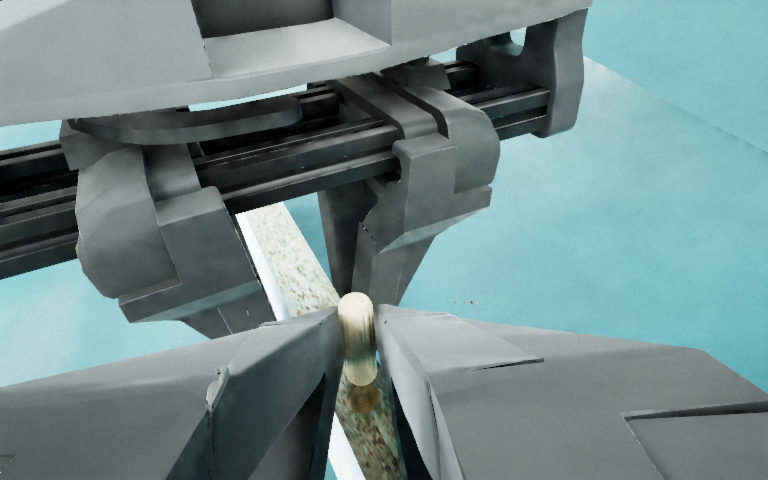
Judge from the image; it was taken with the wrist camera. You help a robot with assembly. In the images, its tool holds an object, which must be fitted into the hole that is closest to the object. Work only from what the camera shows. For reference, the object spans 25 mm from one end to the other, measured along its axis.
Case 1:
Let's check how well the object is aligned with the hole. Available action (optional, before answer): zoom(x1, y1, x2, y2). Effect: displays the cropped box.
zoom(270, 280, 470, 480)
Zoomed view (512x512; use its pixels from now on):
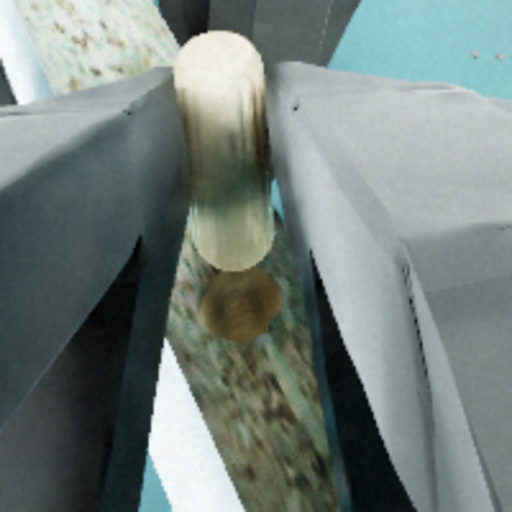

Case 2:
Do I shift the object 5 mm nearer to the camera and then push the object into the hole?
No. Swing the object's top 6.2° nearer to the camera, pivoting on its bottom. Then make that move, and guide it straight in.

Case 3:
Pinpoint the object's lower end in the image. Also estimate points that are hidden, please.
[234, 248]

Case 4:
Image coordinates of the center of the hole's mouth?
[241, 301]

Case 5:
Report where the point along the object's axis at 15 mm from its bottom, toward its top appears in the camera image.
[224, 133]

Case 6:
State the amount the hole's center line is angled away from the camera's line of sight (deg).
34.2

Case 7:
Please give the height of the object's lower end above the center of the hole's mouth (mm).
1

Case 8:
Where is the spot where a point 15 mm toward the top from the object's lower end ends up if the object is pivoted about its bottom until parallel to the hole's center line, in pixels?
[225, 146]

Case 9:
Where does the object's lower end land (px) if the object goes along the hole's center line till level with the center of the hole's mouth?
[235, 256]
